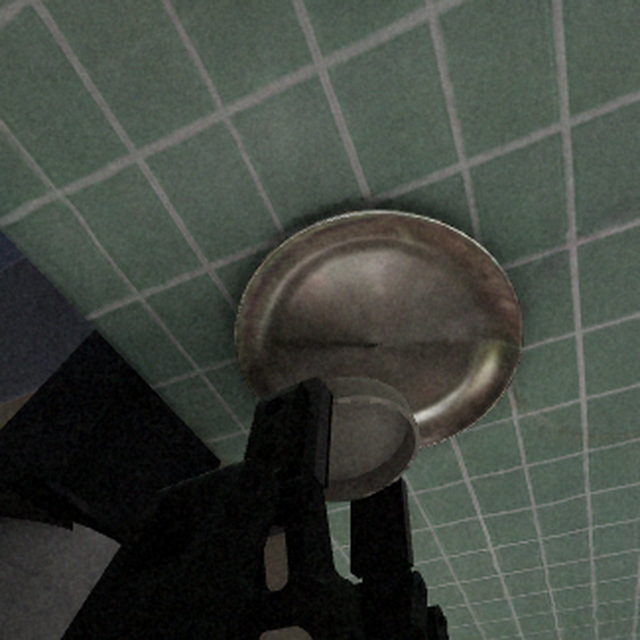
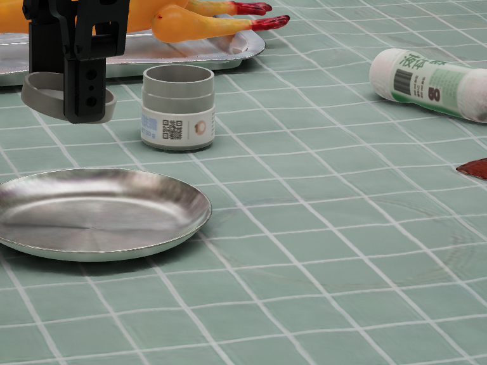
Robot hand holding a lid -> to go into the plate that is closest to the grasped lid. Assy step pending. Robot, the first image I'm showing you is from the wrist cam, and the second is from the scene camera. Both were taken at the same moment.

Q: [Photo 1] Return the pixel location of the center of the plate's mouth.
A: (377, 359)
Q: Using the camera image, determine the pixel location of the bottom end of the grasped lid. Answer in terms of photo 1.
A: (343, 433)
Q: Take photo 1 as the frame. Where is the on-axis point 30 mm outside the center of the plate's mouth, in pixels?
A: (378, 399)
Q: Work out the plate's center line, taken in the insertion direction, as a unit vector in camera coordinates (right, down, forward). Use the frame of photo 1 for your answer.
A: [-0.01, -0.64, 0.76]
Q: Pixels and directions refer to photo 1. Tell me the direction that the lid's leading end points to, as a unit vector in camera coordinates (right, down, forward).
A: [-0.23, -0.62, 0.75]
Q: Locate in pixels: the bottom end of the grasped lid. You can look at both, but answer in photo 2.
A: (66, 107)
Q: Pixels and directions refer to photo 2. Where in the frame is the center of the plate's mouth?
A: (89, 209)
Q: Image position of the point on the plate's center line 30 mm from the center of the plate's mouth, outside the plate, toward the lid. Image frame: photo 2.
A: (89, 159)
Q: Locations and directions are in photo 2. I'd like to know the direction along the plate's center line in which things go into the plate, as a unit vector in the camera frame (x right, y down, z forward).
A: [-0.03, 0.95, 0.32]
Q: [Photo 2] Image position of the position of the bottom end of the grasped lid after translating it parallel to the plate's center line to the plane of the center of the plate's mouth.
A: (66, 204)
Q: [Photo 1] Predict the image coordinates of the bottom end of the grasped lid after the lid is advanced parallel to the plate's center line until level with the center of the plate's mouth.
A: (348, 347)
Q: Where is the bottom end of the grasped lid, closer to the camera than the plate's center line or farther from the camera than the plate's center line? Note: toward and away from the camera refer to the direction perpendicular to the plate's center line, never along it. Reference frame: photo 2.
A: farther
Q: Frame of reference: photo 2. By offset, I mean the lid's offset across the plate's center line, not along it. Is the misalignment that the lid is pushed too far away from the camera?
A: Yes
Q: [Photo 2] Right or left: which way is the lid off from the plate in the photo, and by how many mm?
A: Left, 12.9 mm
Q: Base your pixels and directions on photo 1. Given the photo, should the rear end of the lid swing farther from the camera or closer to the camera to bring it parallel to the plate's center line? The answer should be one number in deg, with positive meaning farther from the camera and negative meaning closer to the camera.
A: 1.0
